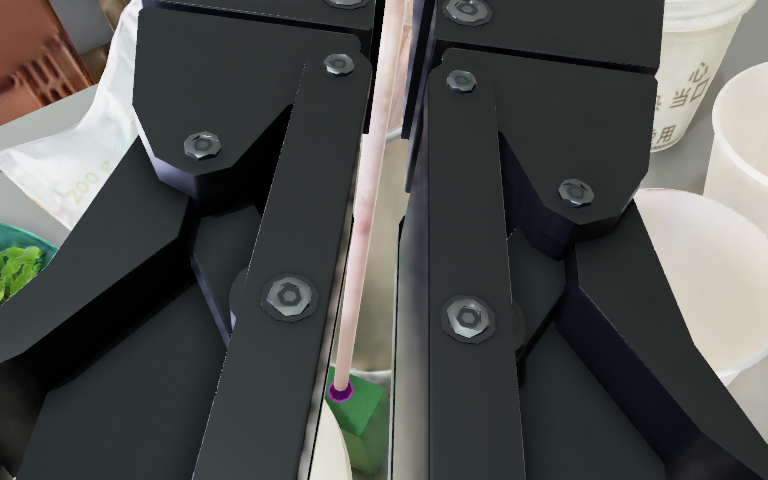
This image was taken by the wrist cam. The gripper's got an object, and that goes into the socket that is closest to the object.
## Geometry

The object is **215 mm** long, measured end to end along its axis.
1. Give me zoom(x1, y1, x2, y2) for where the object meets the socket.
zoom(300, 330, 400, 430)
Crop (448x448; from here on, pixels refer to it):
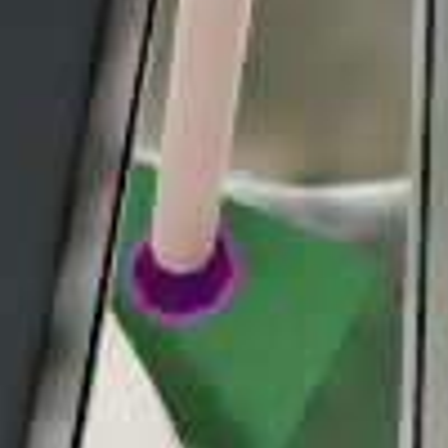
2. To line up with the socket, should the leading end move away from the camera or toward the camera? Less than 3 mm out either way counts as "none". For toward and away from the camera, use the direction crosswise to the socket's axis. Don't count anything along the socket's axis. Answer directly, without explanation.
none
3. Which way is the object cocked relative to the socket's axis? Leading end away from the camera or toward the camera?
away
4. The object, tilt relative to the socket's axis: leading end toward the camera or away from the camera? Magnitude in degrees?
away, 5°
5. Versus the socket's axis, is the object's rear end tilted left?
no
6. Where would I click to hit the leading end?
(181, 247)
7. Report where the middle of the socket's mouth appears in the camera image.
(182, 270)
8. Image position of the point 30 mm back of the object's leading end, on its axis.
(203, 88)
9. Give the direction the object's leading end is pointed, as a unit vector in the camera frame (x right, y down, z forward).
[-0.11, 0.60, 0.79]
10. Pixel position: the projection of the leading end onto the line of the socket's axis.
(179, 262)
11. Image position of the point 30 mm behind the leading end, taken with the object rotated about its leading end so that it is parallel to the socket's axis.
(124, 85)
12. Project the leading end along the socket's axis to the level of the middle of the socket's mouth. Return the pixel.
(184, 254)
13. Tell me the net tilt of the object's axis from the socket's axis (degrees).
13°
